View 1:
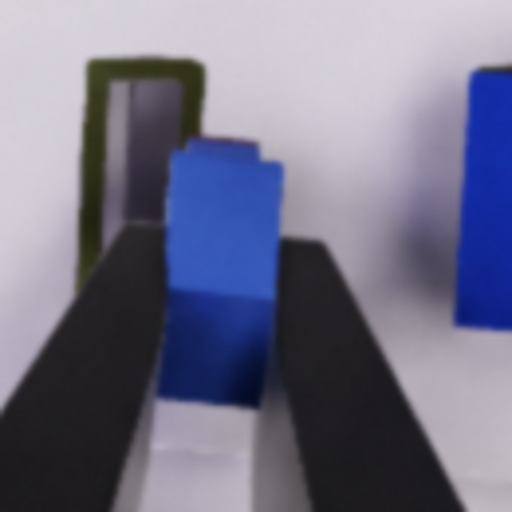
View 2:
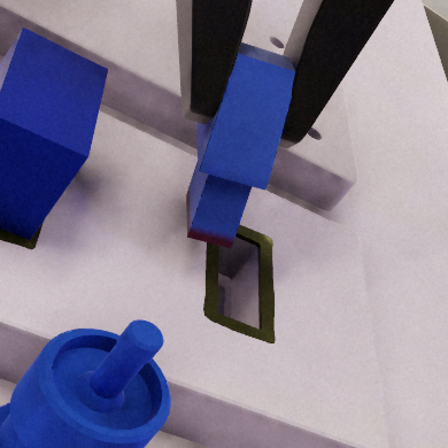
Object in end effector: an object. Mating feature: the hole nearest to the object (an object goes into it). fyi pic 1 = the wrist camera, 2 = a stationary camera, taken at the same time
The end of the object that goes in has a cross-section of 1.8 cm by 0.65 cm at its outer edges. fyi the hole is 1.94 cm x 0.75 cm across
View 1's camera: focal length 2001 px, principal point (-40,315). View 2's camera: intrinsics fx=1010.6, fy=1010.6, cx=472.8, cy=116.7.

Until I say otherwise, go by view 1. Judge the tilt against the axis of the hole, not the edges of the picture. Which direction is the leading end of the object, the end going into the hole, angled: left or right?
left

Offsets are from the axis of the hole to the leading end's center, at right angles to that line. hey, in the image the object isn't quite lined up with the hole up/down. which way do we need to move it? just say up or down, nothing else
up

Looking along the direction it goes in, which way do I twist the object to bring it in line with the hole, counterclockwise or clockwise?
Twist it 5° counterclockwise.

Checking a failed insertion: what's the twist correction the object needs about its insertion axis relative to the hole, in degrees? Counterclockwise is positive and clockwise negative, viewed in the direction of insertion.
5°

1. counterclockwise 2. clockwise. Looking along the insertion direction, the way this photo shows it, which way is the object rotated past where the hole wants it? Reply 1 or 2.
2

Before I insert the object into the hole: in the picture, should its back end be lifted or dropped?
Lifted

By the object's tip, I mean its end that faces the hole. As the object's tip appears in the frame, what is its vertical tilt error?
Tip tilted up

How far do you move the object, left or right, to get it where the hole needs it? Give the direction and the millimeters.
7.8 mm left
